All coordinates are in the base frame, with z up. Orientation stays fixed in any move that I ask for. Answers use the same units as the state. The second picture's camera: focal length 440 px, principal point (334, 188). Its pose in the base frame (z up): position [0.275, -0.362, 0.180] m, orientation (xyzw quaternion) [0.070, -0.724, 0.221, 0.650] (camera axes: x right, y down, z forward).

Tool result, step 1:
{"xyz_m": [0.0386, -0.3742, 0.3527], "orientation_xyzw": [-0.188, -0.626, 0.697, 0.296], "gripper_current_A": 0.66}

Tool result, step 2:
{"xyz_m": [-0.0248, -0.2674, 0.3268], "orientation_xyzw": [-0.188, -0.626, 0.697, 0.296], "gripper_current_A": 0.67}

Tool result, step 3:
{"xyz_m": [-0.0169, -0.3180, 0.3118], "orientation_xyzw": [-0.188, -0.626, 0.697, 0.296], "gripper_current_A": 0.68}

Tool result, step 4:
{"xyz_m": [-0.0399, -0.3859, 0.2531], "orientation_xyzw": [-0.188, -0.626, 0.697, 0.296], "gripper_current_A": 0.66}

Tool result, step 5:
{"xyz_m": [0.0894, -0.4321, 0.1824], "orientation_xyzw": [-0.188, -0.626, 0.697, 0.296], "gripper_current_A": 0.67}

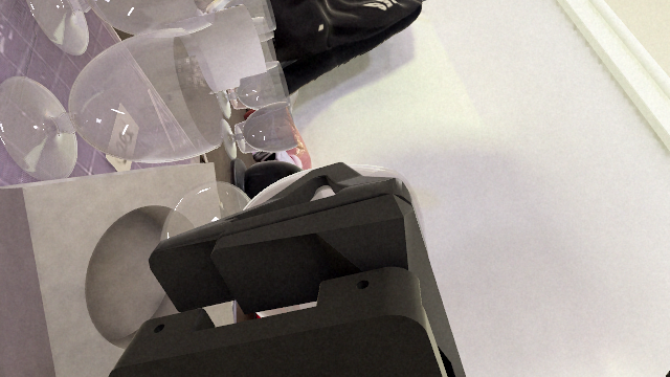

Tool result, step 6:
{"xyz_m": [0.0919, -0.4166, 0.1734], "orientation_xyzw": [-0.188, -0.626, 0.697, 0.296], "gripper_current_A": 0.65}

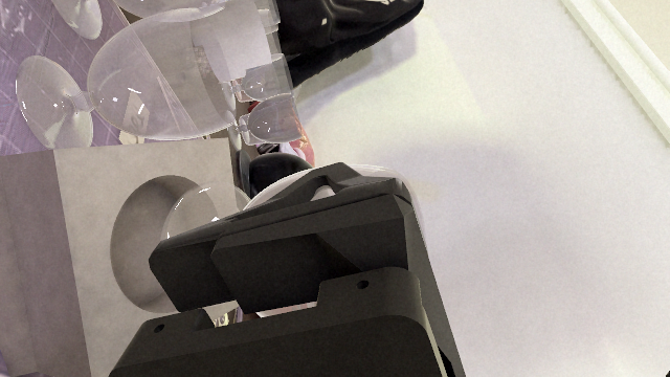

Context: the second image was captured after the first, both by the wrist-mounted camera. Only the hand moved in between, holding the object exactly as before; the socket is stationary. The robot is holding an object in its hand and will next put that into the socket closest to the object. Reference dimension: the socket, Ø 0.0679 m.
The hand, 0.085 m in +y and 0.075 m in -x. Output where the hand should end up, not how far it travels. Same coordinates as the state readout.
[0.0169, -0.3316, 0.1734]
